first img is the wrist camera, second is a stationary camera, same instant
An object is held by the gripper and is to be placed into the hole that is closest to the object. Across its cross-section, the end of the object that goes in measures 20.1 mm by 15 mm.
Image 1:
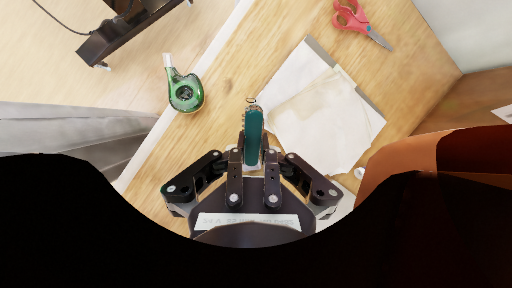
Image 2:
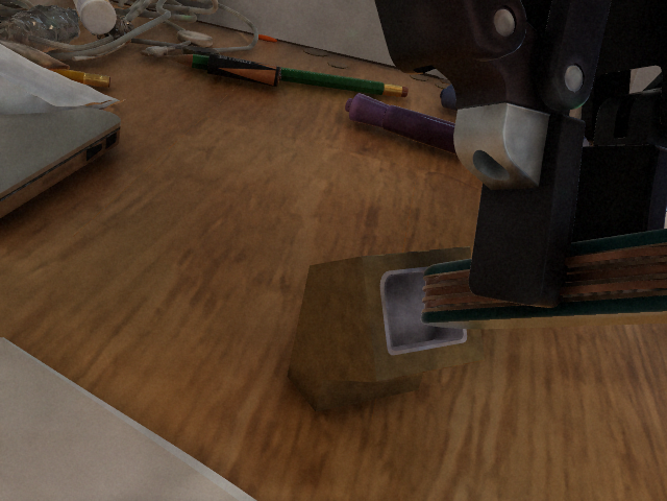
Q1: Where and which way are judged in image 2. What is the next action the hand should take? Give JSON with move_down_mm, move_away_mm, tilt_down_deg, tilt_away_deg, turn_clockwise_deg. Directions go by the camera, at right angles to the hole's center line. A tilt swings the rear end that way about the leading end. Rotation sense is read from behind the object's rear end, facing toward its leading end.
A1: {"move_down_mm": 2.1, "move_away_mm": 0.1, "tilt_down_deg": 0, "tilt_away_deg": 1, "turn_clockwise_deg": -12}
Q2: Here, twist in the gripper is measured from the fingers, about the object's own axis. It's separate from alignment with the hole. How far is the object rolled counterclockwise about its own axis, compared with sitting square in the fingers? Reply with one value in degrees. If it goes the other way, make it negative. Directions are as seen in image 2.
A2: -1
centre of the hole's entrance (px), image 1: (250, 164)
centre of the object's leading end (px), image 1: (251, 163)
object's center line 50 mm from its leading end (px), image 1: (252, 137)
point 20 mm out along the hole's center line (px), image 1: (251, 155)
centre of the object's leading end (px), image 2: (437, 299)
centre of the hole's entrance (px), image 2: (424, 308)
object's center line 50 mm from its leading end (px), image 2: (583, 286)
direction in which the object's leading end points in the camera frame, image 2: [-0.50, 0.11, 0.86]
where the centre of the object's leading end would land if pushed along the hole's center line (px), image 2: (423, 300)
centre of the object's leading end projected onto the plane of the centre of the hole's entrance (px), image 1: (251, 165)
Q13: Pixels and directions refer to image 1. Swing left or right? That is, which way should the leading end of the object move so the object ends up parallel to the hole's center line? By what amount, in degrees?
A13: right, 1 deg
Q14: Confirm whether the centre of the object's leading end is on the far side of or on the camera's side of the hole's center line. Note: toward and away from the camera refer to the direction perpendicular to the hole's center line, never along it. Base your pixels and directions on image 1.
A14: camera's side
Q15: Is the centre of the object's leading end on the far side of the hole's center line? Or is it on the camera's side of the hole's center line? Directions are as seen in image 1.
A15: camera's side
